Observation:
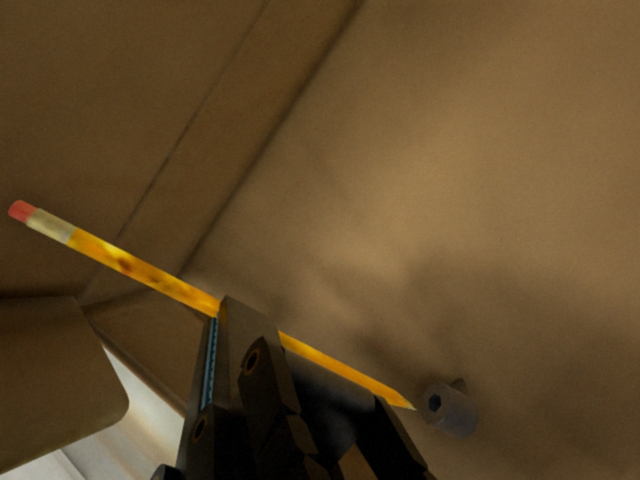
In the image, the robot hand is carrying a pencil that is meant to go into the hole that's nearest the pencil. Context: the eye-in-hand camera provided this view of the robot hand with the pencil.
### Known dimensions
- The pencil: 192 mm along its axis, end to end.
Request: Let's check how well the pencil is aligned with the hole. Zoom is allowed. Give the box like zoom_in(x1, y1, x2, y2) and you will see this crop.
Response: zoom_in(350, 340, 470, 460)
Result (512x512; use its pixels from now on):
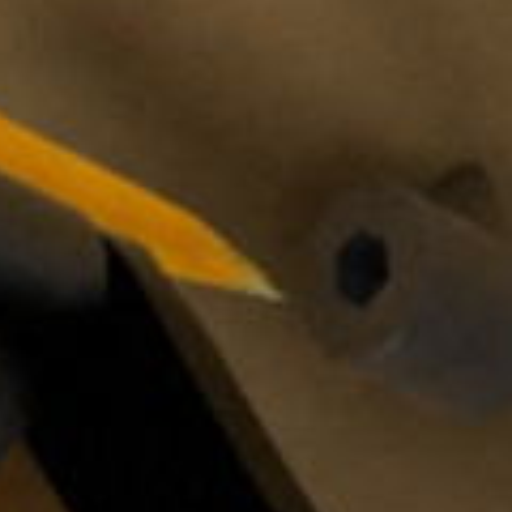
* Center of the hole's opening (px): [361, 267]
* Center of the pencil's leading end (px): [286, 297]
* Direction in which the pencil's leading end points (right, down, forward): [0.78, 0.51, 0.37]
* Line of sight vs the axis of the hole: 50°
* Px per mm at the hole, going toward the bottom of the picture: 8.4
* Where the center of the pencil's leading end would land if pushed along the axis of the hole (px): [347, 328]
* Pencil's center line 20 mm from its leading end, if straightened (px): [156, 232]
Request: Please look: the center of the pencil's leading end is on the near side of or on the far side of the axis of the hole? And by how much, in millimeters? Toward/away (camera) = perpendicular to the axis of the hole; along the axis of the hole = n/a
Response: 1.6 mm to the near side
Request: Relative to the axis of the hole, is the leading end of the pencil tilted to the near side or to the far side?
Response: Far side
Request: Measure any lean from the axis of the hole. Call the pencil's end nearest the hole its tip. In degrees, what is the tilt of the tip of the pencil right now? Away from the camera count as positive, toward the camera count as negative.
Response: +7°
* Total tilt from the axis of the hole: 7°
